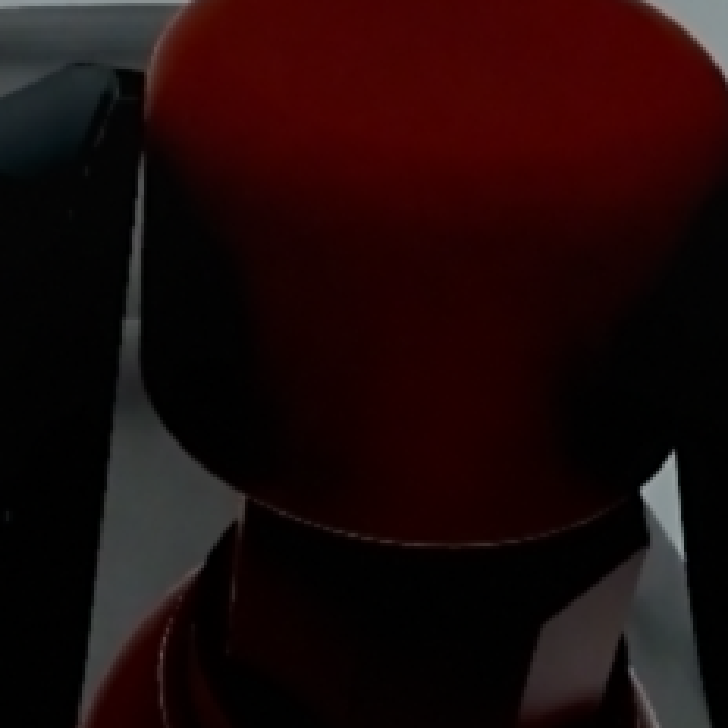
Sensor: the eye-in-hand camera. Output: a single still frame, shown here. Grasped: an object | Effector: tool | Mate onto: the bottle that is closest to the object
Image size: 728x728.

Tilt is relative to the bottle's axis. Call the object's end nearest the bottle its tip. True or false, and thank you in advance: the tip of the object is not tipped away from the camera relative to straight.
True
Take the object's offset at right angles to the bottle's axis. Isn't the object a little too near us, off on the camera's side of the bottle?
Yes
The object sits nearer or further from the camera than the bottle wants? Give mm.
Nearer, 2.1 mm.
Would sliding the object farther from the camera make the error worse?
No
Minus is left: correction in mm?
3.1 mm
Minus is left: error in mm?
-3.1 mm
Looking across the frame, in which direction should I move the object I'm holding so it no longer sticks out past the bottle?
To the right.
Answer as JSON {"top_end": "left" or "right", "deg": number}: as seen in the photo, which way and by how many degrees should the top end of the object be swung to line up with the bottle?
{"top_end": "right", "deg": 3}
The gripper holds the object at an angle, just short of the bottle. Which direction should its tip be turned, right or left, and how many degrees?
Left, 3 degrees
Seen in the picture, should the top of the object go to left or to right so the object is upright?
right
